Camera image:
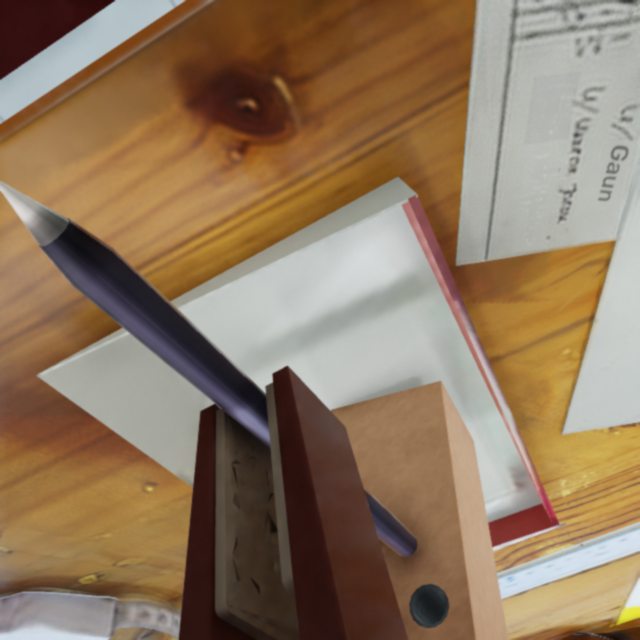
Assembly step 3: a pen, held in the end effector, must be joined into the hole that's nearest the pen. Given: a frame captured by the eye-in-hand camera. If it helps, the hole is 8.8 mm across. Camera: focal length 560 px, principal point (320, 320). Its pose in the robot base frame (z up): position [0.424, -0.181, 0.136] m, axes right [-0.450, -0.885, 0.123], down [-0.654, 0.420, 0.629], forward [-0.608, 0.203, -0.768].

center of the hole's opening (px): (428, 605)
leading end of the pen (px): (407, 546)
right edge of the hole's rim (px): (446, 602)
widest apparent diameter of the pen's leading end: 25 px
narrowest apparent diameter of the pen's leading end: 22 px
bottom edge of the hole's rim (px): (431, 624)
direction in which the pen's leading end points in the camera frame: [0.50, 0.61, 0.62]
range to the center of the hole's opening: 16.1 cm
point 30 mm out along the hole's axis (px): (383, 558)

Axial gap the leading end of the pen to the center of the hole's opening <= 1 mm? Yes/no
yes
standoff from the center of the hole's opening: 1 mm
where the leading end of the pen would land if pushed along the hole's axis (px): (408, 547)
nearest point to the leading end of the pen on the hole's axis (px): (428, 604)

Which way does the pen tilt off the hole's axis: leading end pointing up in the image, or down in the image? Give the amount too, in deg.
up, 2 deg

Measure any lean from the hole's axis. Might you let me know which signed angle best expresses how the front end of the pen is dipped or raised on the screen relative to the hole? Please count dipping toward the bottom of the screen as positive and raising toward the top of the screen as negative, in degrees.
-2°

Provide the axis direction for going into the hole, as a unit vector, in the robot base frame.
[-1.00, 0.00, 0.00]

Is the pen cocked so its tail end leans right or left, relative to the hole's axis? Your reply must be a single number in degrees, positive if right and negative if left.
-3

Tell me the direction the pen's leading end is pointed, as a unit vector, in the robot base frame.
[-1.00, -0.06, -0.03]

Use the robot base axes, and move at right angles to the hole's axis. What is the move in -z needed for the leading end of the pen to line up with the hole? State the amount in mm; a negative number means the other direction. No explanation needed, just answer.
-16

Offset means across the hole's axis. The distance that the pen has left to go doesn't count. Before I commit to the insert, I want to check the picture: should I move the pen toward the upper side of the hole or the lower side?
Move it toward the lower side in the picture.

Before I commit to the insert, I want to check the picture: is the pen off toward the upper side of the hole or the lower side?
It's off toward the upper side in the picture.
